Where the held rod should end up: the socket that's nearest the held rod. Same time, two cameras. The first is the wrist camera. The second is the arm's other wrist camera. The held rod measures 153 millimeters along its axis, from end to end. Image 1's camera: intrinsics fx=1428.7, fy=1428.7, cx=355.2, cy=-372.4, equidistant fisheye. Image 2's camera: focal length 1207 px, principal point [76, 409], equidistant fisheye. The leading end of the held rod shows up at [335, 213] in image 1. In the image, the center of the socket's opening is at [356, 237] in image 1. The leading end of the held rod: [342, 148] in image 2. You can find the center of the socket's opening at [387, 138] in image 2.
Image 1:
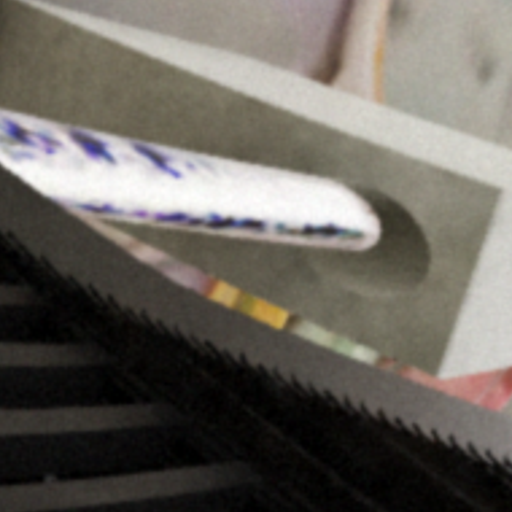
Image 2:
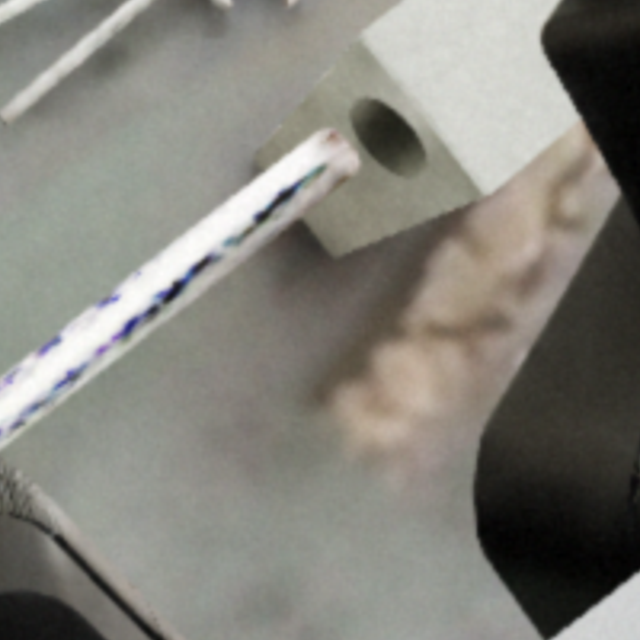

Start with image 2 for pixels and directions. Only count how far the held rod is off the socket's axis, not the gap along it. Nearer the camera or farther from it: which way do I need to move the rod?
Nearer the camera.
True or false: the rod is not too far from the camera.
False
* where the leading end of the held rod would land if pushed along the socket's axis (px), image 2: [372, 124]
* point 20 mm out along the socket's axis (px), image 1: [254, 232]
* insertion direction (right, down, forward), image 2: [0.78, -0.63, -0.02]
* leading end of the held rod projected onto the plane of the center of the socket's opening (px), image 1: [356, 214]
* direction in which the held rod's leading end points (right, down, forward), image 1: [0.55, 0.41, 0.73]
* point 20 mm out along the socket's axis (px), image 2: [253, 246]
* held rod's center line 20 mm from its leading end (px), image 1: [211, 193]
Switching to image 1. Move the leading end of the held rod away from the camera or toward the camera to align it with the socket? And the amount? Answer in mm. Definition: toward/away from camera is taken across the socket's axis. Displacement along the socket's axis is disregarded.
0.1 mm toward
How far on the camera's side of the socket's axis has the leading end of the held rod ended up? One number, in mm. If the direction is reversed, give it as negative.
-0.1
